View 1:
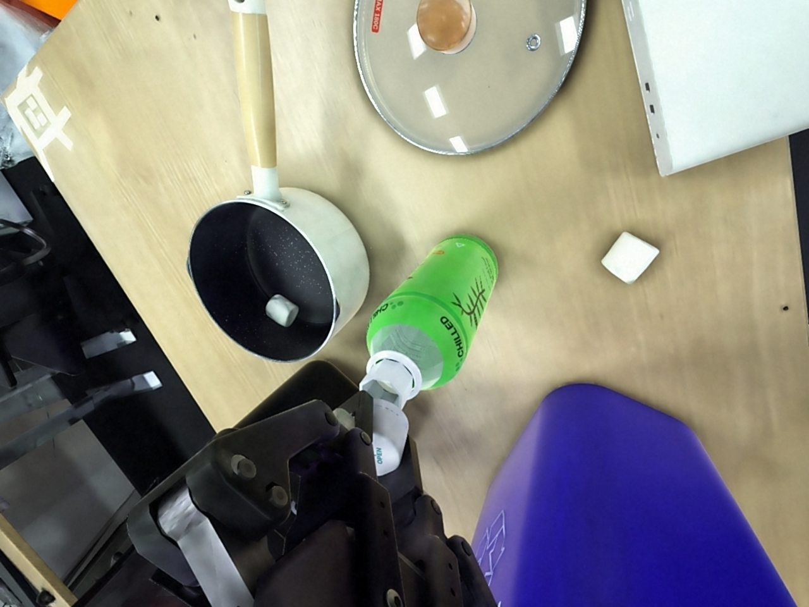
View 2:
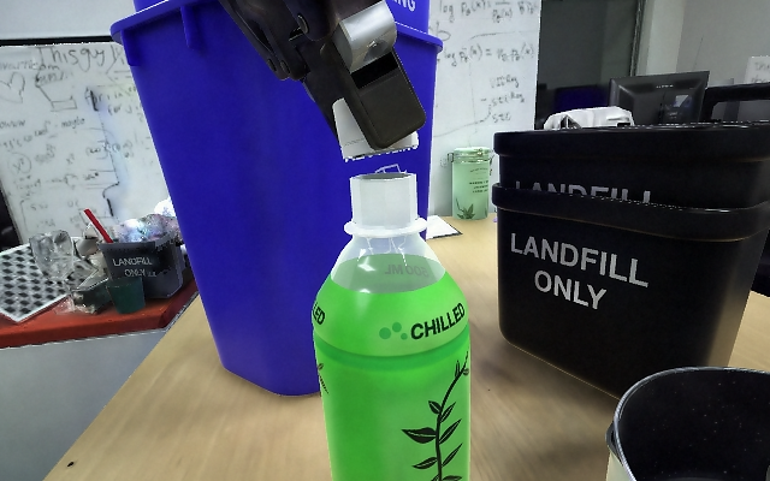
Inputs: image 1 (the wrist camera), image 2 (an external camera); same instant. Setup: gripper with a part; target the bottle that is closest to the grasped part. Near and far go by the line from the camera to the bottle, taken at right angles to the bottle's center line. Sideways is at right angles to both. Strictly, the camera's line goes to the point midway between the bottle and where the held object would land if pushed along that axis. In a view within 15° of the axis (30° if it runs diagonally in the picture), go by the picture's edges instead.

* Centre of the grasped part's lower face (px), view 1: (379, 421)
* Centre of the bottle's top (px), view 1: (380, 397)
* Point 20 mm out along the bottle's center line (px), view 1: (363, 423)
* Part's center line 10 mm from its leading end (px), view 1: (374, 436)
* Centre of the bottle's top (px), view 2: (383, 176)
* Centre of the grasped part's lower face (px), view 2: (380, 152)
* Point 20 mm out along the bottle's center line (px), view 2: (380, 120)
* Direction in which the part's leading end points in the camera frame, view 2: [0.18, 0.97, 0.19]
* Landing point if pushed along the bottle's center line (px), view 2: (382, 173)
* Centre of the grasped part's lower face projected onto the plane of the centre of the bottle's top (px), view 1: (385, 410)

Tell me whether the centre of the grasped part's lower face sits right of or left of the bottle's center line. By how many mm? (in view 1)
Right, 5.9 mm

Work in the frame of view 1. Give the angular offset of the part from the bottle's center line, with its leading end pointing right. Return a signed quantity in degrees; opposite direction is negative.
-9

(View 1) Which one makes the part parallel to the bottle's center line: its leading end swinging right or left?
Right

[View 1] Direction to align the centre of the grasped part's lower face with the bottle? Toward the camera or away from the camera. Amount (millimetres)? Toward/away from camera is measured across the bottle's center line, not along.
Toward, 5.7 mm

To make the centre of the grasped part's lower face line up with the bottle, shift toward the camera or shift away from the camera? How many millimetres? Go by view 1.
Toward, 5.7 mm

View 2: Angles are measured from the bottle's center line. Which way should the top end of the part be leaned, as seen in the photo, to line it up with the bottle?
Right
